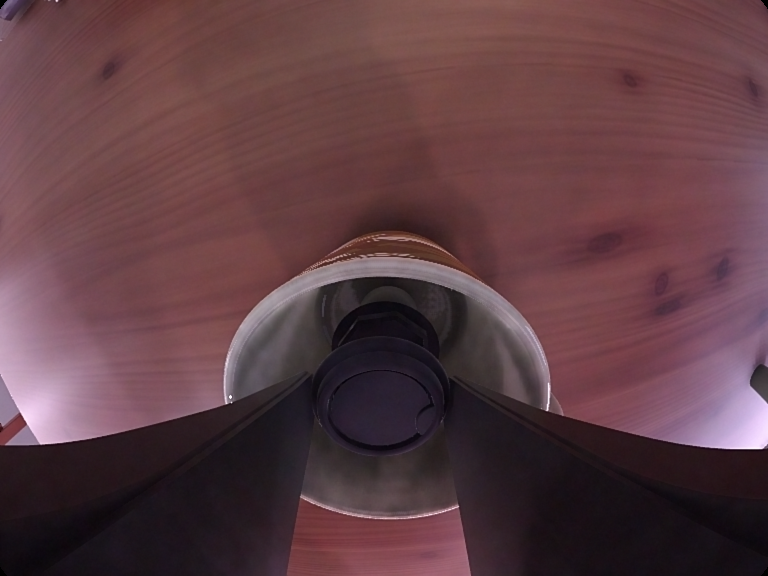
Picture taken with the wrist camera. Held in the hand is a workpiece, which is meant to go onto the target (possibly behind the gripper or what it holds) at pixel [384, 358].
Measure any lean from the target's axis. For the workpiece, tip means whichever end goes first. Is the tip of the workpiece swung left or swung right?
It's swung left.
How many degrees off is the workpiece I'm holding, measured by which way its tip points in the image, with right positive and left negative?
-4°
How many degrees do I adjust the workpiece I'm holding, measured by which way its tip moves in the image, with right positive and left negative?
4°
